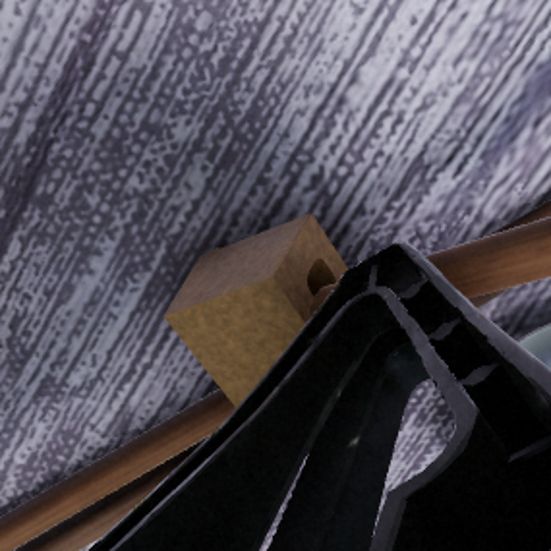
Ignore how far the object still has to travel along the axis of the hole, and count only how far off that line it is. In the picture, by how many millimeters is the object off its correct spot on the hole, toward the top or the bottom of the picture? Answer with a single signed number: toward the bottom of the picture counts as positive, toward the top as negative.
+5.0 mm
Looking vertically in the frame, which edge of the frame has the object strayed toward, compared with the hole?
The bottom edge
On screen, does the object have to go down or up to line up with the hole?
Up
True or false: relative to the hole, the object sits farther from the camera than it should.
False
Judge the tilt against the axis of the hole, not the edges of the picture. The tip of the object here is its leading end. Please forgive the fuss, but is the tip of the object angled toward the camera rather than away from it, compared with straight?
No
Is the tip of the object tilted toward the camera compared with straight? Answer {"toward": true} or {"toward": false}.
{"toward": false}
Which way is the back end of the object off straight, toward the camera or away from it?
Toward the camera, by 7°.
